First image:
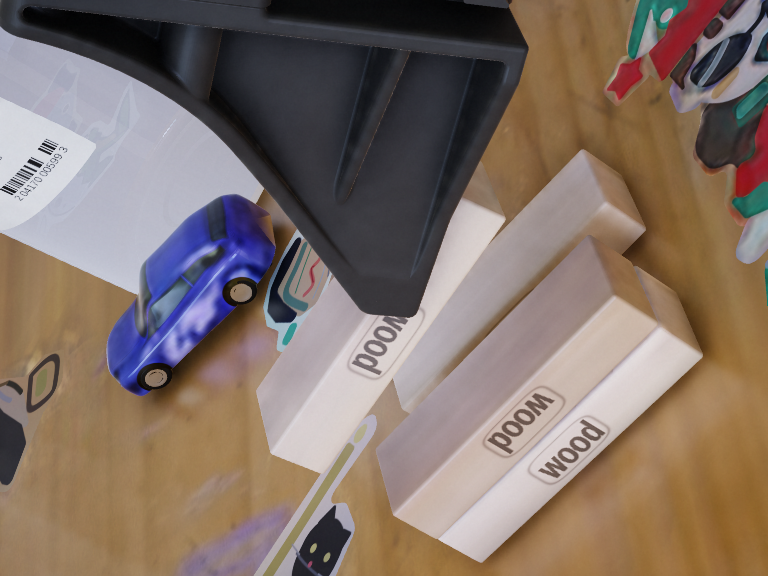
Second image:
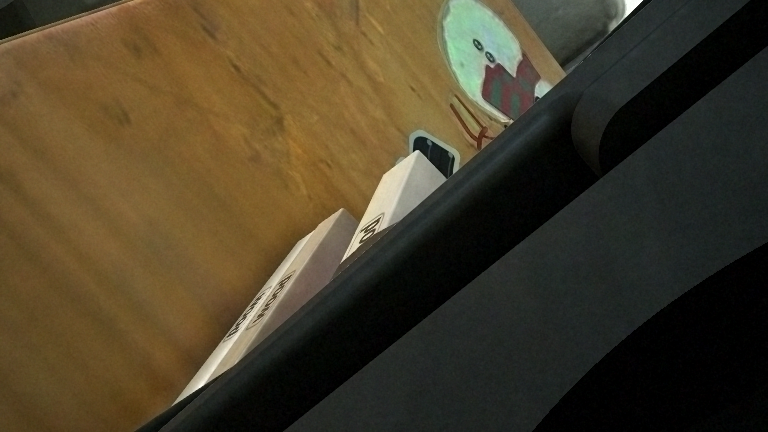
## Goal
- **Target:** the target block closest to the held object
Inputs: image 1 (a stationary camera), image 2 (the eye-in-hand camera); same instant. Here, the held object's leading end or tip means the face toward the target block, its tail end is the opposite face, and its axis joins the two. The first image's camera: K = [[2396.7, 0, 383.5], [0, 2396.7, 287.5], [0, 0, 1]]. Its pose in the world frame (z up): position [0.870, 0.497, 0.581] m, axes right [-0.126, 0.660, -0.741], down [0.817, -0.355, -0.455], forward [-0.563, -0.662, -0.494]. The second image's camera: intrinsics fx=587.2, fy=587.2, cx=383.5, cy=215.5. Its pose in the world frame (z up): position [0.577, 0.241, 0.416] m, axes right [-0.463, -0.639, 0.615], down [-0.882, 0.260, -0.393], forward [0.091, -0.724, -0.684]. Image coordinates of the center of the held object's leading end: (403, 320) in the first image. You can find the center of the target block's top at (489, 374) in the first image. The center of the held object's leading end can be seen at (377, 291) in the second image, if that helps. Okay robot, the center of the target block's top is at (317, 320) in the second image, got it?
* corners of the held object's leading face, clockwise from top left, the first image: (483, 161), (508, 219), (324, 476), (307, 412)
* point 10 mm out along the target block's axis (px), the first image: (457, 355)
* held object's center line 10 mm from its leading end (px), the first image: (365, 304)
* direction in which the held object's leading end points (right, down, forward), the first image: [0.83, 0.36, 0.42]
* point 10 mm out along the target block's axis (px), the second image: (338, 310)
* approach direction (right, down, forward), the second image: [-0.62, 0.39, 0.68]
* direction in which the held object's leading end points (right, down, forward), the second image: [-0.67, 0.47, 0.57]
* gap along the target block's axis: 27.0 mm
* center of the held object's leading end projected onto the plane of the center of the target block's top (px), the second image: (317, 322)
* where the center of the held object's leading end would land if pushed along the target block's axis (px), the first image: (490, 373)
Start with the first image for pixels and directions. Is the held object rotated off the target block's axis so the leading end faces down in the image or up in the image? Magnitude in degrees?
up, 7°
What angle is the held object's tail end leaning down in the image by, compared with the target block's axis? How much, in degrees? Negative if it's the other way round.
7
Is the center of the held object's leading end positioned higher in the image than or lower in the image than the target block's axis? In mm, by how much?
higher, 0.4 mm
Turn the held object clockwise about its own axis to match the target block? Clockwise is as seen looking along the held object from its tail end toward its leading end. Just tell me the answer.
yes
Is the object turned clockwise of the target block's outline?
No.
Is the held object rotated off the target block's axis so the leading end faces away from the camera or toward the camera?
toward
